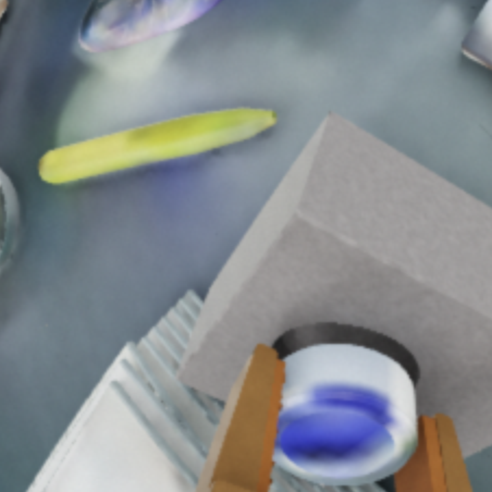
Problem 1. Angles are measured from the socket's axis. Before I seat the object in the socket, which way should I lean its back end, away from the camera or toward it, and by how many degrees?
Away from the camera, by 12 degrees.
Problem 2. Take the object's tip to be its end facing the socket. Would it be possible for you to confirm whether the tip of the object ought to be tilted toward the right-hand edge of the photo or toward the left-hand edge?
It ought to be tilted toward the right-hand edge.
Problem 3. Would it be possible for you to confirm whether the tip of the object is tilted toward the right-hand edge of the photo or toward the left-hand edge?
It is tilted toward the left-hand edge.
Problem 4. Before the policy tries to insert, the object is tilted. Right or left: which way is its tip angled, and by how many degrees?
Left, 5 degrees
